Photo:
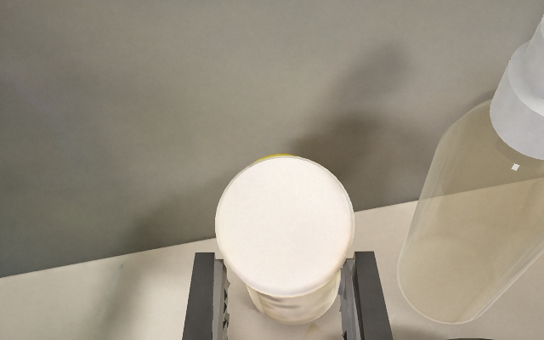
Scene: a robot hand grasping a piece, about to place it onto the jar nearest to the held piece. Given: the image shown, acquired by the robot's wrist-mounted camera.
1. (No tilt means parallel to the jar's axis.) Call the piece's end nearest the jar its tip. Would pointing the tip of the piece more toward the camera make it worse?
No
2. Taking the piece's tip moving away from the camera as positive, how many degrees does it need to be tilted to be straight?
-13°
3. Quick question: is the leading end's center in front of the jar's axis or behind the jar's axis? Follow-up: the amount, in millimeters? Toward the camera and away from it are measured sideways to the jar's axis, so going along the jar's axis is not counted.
in front, 13.8 mm
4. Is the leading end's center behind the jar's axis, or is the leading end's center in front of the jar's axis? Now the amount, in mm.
in front, 13.8 mm
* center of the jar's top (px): [280, 195]
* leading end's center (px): [286, 231]
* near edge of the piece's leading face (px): [295, 297]
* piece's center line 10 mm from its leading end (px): [284, 224]
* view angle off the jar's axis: 27°
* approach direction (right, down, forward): [0.08, 0.49, 0.87]
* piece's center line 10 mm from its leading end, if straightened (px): [283, 214]
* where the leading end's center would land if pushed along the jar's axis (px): [287, 243]
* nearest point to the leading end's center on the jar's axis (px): [278, 181]
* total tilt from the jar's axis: 13°
